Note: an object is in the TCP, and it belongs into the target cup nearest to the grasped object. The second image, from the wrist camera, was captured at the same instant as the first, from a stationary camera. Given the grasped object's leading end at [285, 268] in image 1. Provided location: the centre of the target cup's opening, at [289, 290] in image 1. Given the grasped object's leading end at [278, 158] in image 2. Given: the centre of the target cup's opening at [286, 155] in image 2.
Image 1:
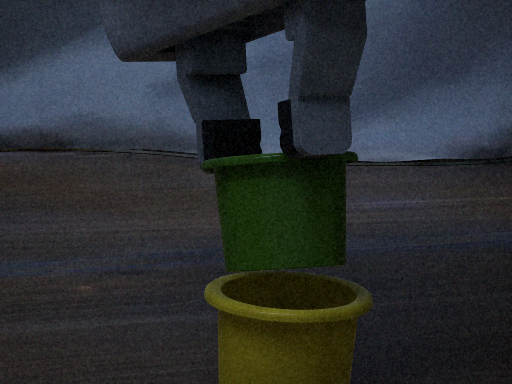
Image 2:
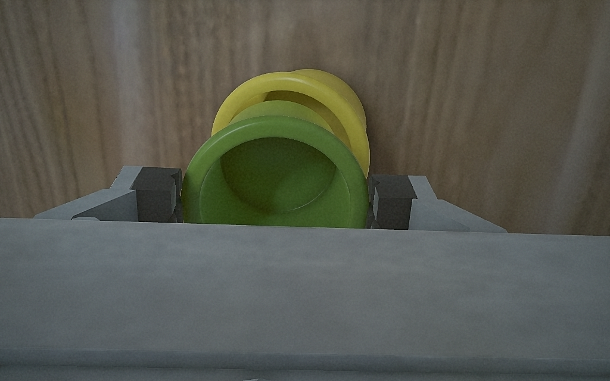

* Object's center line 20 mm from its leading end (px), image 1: [282, 207]
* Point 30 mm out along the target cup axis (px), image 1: [293, 200]
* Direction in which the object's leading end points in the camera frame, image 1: [0.06, 1.00, -0.03]
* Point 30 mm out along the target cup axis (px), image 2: [258, 191]
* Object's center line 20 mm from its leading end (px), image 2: [276, 184]
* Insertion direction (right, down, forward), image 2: [0.25, -0.40, 0.89]
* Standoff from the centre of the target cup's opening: 7.7 mm
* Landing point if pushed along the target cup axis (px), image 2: [285, 150]
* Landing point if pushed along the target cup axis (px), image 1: [284, 291]
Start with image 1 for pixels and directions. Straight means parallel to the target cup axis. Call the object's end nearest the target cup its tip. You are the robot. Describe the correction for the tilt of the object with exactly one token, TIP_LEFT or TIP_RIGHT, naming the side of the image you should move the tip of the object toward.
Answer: TIP_LEFT
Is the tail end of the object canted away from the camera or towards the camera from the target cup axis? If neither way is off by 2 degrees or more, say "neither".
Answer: Away
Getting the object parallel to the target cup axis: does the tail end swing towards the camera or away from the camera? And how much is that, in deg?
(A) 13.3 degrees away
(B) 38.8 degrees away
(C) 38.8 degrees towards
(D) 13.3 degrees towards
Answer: D
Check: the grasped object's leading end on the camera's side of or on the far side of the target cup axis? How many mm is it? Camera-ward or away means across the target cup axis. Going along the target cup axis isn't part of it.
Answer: 1.3 mm to the camera's side
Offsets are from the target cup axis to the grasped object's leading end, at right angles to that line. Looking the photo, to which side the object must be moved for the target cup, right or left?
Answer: Right
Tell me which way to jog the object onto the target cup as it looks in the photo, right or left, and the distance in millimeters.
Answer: Right, 1.4 millimeters
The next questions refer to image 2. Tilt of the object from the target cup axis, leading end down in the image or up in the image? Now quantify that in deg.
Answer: 0.9 degrees up
